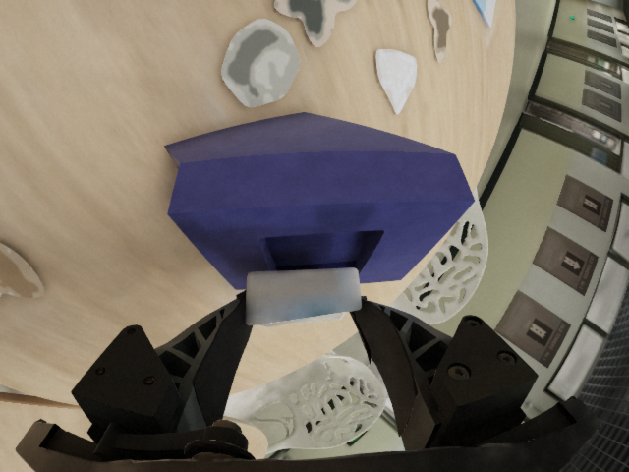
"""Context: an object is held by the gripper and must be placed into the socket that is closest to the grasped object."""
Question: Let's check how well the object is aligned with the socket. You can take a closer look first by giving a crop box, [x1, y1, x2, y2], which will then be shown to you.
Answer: [170, 150, 400, 380]
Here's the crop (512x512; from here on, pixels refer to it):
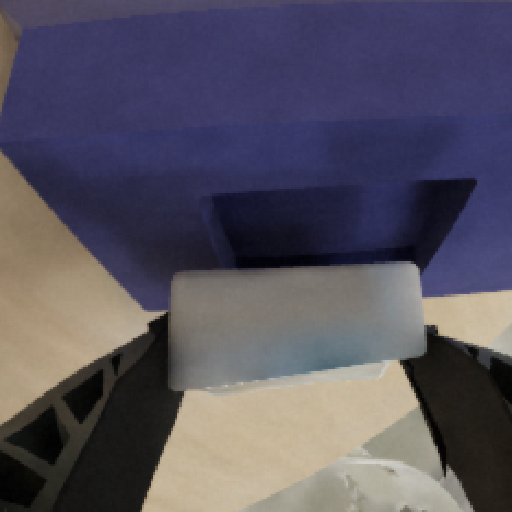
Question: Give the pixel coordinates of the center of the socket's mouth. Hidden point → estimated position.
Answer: (332, 248)
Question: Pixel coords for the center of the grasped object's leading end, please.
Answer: (296, 297)
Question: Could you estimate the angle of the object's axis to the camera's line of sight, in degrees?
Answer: 78°
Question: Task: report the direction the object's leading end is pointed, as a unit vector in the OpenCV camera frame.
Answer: [-0.04, -0.92, 0.38]
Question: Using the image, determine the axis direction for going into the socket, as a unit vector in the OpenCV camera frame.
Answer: [-0.06, -0.90, 0.44]
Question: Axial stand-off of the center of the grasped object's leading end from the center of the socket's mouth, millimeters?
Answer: 7.4 mm
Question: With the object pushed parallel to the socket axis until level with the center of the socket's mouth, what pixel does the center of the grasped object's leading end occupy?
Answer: (294, 269)
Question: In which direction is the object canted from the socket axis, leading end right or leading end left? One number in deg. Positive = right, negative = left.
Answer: 1
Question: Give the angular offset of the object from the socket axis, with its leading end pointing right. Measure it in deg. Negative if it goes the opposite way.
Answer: 1
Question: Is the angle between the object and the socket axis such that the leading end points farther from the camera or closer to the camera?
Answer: Closer
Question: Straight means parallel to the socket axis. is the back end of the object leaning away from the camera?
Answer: yes
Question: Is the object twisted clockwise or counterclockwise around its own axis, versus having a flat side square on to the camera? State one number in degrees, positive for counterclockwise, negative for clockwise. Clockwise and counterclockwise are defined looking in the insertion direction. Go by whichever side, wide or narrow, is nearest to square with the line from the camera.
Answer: 1
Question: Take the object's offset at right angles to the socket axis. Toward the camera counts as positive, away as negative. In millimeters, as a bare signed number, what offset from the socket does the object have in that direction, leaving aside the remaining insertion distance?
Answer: -13.3
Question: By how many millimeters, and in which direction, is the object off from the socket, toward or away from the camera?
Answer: 13.3 mm away from the camera
